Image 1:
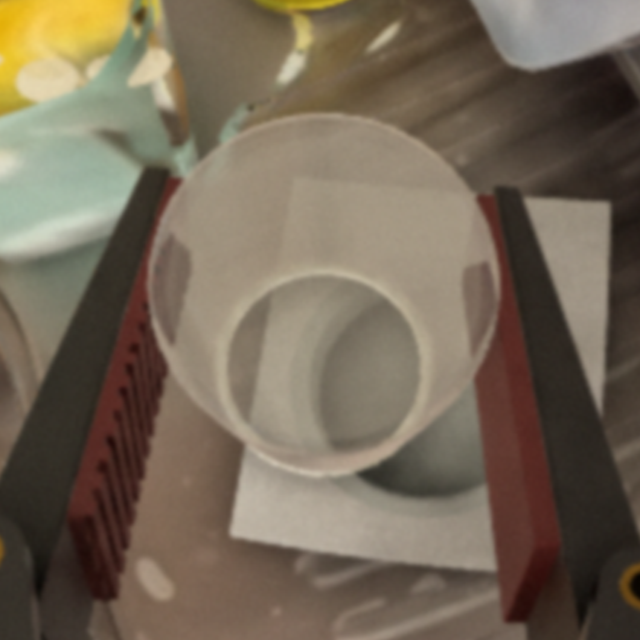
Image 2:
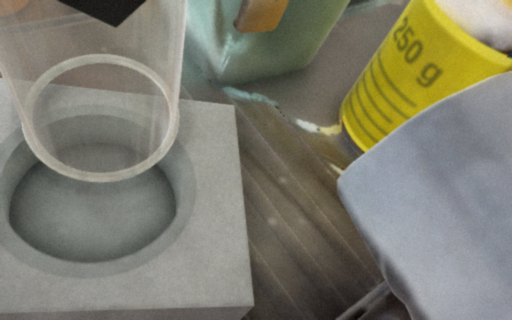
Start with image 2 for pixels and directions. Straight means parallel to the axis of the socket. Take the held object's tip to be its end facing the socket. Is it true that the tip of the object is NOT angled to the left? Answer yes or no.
yes

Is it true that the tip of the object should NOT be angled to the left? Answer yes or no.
no

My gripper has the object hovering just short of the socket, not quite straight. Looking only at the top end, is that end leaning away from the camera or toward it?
Toward the camera.

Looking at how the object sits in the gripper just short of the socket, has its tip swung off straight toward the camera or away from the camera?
Its tip has swung 8° away from the camera.

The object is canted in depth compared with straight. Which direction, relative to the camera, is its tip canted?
Away from the camera

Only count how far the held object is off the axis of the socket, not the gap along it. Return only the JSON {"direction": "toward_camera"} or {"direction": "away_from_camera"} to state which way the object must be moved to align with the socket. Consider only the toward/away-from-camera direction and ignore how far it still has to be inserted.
{"direction": "toward_camera"}

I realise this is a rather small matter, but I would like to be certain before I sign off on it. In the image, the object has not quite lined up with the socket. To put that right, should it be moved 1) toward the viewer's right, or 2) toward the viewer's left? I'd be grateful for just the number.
2
